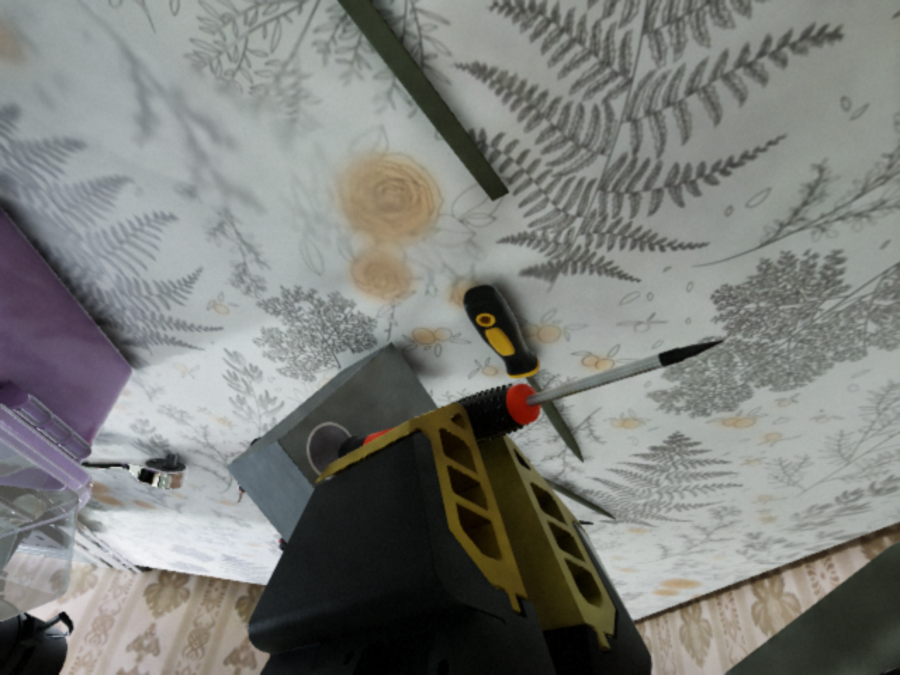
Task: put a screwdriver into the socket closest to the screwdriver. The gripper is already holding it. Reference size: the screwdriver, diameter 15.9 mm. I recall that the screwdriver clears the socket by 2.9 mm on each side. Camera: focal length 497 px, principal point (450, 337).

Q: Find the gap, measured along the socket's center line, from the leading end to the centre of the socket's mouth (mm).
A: 10 mm

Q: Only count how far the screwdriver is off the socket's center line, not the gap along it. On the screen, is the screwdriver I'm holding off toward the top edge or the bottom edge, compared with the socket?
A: bottom

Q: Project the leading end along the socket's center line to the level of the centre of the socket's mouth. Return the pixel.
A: (339, 462)

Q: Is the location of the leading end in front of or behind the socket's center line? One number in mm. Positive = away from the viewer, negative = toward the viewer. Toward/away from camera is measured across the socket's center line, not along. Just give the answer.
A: 1

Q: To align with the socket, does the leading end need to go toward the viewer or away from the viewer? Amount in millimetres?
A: toward, 1 mm

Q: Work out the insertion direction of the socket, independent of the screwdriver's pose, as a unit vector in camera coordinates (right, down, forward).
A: [-0.72, 0.38, 0.59]

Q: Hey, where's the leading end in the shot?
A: (354, 456)

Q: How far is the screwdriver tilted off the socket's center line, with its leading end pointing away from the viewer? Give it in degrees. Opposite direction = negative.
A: 9.3

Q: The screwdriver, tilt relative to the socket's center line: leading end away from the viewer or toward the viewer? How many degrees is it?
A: away, 9.3°

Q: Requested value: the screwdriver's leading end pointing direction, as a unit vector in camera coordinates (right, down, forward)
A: [-0.62, 0.32, 0.71]

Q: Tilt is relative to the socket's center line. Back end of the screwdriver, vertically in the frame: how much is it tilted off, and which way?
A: 1.8°, down

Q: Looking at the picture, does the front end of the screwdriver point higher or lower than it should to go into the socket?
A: higher
